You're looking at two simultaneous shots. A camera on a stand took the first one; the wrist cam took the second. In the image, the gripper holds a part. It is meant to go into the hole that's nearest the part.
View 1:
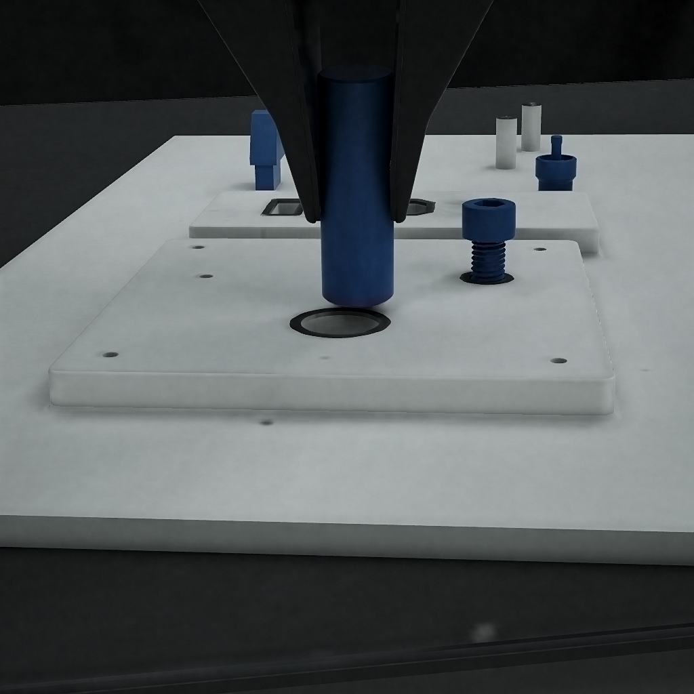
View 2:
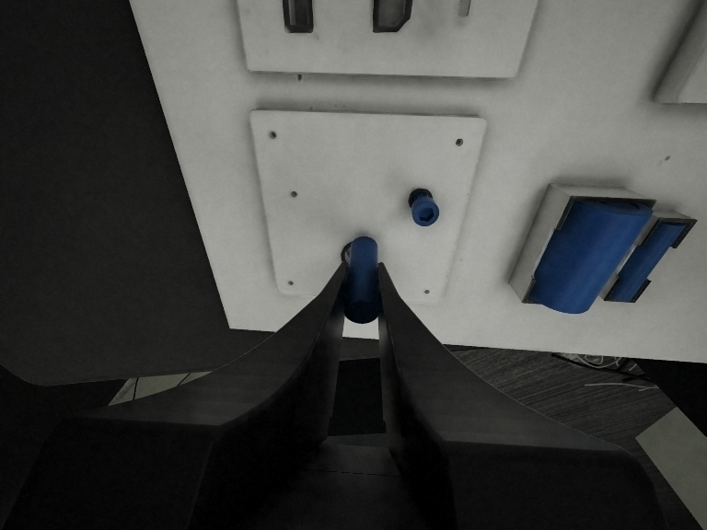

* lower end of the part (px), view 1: (357, 294)
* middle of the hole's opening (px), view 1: (340, 322)
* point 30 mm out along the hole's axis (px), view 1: (337, 186)
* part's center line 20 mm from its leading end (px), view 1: (356, 209)
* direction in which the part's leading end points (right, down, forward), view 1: [0.02, 0.91, 0.42]
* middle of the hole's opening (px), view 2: (358, 257)
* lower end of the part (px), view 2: (364, 247)
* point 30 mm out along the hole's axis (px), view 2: (355, 286)
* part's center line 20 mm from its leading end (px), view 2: (362, 269)
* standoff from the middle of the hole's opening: 3.7 mm
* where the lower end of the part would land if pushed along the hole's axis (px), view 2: (364, 244)
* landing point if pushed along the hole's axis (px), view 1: (358, 310)

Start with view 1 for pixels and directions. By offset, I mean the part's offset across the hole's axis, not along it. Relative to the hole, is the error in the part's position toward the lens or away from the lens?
Away from the lens

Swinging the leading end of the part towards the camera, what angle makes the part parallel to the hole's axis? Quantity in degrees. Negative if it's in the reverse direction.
6.5

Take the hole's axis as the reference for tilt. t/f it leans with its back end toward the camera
true

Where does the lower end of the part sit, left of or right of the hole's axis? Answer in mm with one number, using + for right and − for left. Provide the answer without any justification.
4.0

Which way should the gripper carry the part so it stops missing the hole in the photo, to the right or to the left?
It should carry it to the left.
